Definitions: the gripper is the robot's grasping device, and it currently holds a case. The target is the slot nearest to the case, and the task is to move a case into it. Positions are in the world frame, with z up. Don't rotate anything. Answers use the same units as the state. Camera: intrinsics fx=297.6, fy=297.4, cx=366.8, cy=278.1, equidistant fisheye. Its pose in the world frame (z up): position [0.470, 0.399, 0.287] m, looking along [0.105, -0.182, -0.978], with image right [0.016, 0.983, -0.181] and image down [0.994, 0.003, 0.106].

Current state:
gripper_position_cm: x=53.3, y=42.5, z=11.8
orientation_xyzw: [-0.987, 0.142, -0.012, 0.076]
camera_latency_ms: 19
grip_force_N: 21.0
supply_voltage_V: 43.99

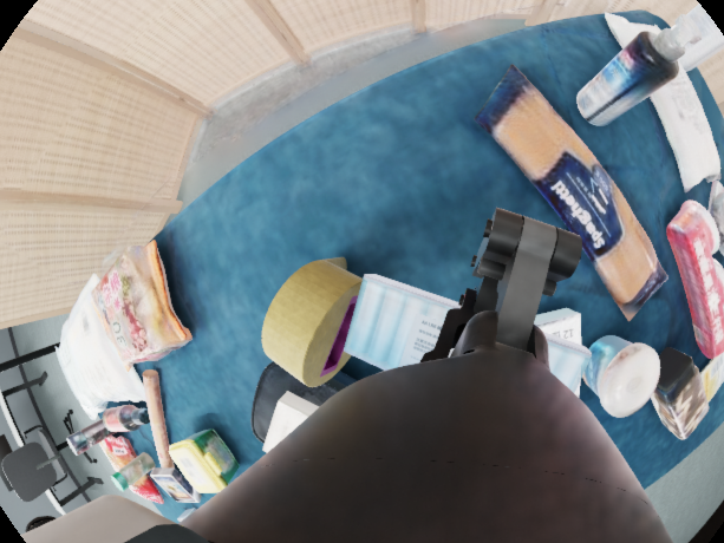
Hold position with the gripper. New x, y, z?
x=53.3, y=42.5, z=11.8
